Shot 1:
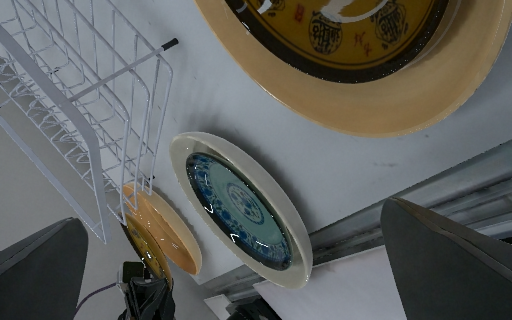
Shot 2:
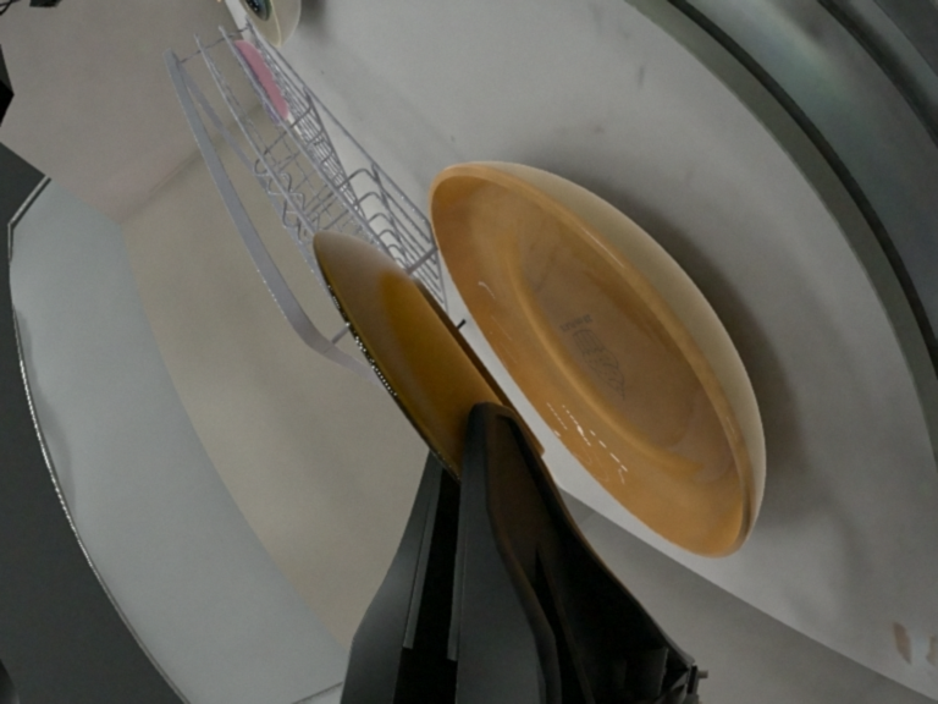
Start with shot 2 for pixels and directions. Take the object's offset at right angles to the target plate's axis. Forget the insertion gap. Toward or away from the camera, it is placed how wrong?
Too much toward the camera
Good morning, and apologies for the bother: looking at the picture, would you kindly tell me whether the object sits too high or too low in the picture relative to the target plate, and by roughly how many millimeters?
Too high, by 26 mm
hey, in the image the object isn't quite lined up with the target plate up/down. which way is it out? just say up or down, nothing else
up
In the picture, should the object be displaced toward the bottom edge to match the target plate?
Yes
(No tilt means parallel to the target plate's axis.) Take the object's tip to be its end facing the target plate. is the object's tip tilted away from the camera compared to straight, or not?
no
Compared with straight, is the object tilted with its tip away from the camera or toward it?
It's tilted with its tip toward the camera.
